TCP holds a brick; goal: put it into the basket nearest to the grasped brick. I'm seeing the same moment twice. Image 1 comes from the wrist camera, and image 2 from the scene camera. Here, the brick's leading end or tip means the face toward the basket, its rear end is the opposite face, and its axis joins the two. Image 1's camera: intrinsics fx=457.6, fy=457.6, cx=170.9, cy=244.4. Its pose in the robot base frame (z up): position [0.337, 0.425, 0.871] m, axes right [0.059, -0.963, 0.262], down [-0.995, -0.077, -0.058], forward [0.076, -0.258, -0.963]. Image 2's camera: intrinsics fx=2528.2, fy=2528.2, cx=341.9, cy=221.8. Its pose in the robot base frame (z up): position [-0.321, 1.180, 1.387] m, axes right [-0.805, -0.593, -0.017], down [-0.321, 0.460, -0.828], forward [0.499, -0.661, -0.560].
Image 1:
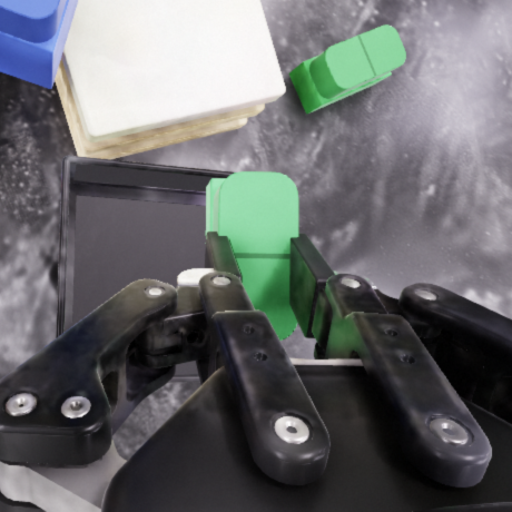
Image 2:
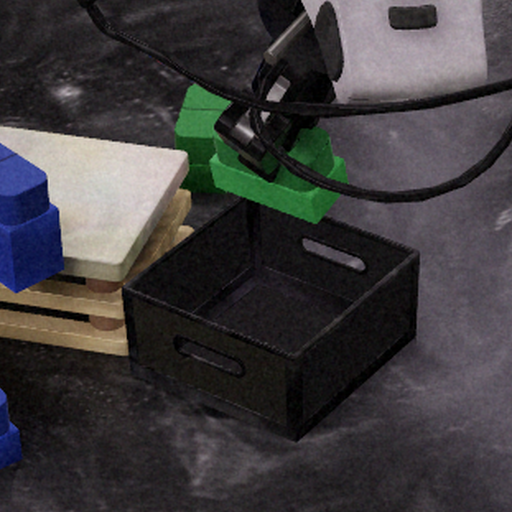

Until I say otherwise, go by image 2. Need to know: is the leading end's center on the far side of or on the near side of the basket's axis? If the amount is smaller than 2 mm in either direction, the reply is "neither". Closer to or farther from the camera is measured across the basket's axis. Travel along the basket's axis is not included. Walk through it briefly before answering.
Image 2: leading end at [281, 185], basket at [272, 269]
Image 1: leading end at [240, 258], basket at [172, 273]
Let g be the gap along the axis, d the offset away from image 2's camera, and s the offset to the right in image 2
s ≈ 6.5 mm
In image 2 it looks 42.0 mm out along the axis: 0.82 g + 0.57 d = 42.0
In image 1 it looks 29.5 mm out along the axis: 0.27 g + 0.78 d + 0.56 s = 29.5
Solving: g = 37.1 mm, d = 20.3 mm
Answer: far side
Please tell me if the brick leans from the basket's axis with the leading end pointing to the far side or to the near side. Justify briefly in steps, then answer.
If it were straight, the brick would be seen about 57° from end-on
It's seen about 45° from end-on
Its rear end leans 57 - 45 = 12° to the near side, so its leading end points to the far side
Answer: far side
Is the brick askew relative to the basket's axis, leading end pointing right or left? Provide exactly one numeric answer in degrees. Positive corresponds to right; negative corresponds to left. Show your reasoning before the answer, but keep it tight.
Leading end at [281, 185]
10 mm back along its center line: [278, 171]
If it were straight, that would be at [281, 169]
The difference has a component of 2.6 px left
At about 1.99 px/mm, that's 2.6 / 1.99 = 1.3 mm
Its rear end leans asin(1.3 / 10) = 7° that way, so its leading end points right
Answer: 7
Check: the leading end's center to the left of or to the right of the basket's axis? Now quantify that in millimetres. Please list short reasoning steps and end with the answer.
Leading end at [281, 185], basket at [272, 269]
Gap along the axis ≈ 36.9 mm
Pushed straight in, it lands at [284, 245]
Its miss has a component of 12.7 px right
Scale that way ≈ 1.96 px/mm
Offset = 12.7 / 1.96 = 6.5 mm
Answer: 6.5 mm right
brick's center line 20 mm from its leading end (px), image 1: [249, 257]
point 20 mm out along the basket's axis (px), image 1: [184, 273]
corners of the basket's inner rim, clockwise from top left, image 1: [69, 161], [269, 179], [267, 375], [60, 381]
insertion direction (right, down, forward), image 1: [-0.26, 0.06, 0.96]
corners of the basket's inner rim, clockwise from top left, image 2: [127, 287], [251, 190], [414, 251], [295, 355]
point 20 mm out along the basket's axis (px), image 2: [271, 236]
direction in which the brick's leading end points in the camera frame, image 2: [0.14, 0.69, 0.71]
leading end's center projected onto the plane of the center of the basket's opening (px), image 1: [211, 260]
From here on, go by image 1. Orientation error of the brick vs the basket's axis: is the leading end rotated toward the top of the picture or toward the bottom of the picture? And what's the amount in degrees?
0 degrees
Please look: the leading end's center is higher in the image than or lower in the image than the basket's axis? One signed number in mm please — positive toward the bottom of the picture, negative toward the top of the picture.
-5.8
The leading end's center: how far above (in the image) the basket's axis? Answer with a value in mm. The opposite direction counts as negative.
5.8
